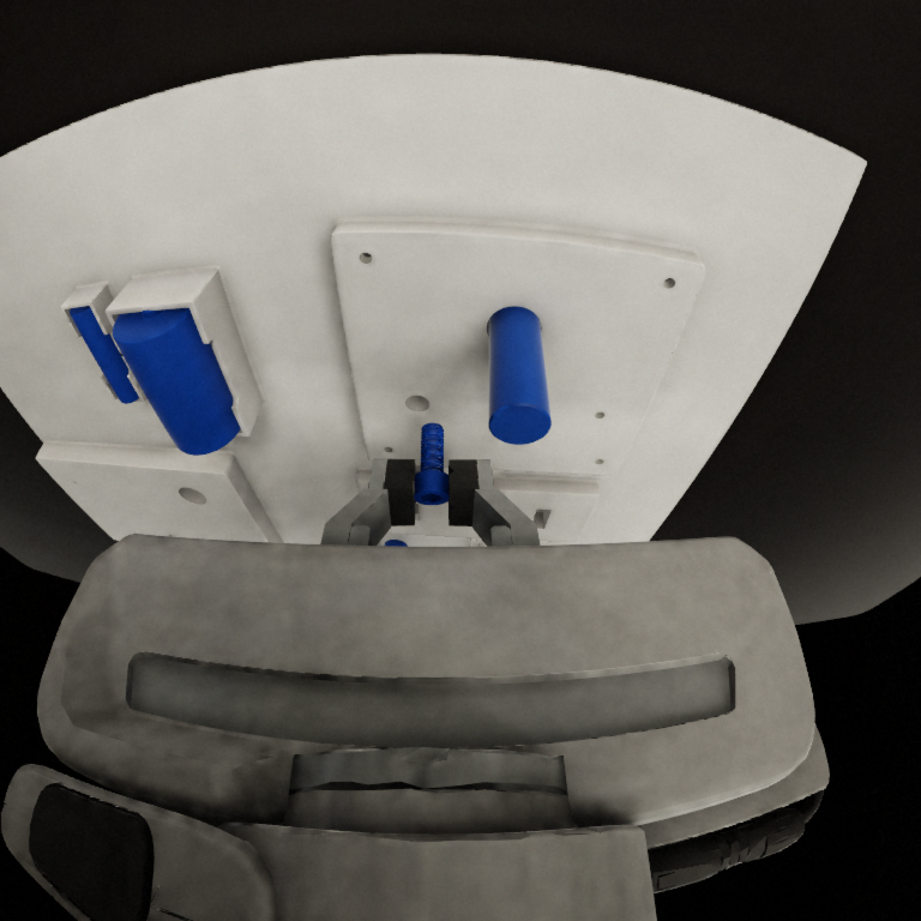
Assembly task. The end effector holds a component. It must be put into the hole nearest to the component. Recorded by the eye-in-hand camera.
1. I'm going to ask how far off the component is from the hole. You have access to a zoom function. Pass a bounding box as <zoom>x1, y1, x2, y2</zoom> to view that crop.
<zoom>360, 360, 500, 500</zoom>
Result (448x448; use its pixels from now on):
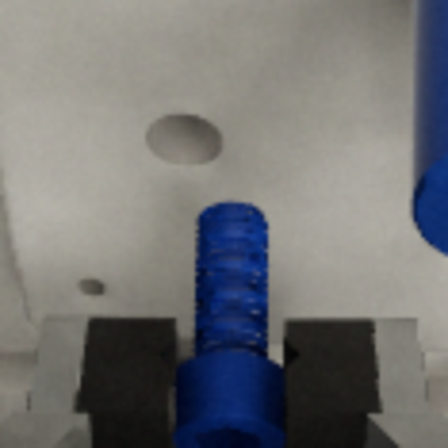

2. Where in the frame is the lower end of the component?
(232, 220)

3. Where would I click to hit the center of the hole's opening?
(184, 141)

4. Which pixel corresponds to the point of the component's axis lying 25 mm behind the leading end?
(230, 418)

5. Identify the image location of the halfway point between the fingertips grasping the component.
(231, 353)

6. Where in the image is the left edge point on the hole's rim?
(146, 137)

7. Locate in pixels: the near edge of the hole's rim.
(186, 115)

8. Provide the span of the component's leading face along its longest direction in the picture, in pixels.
72 px

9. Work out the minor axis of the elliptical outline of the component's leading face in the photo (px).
38 px

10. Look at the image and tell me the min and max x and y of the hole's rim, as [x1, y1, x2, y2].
[146, 115, 221, 167]

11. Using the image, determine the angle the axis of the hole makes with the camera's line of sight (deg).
47°

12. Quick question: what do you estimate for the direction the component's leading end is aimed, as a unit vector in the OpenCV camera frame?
[-0.02, -0.88, 0.47]

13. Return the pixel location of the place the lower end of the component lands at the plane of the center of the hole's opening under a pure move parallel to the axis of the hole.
(238, 170)

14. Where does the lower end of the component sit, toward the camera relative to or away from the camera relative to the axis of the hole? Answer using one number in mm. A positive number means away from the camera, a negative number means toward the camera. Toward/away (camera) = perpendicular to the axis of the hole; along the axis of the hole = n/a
3.8

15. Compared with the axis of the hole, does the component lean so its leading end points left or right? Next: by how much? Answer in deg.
Left, 5°

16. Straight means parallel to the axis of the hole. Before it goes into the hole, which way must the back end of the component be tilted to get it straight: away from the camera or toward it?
The back end must be tilted 8° toward the camera.

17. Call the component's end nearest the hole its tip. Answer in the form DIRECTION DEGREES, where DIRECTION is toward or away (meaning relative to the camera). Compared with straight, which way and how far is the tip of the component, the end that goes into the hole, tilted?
toward 8
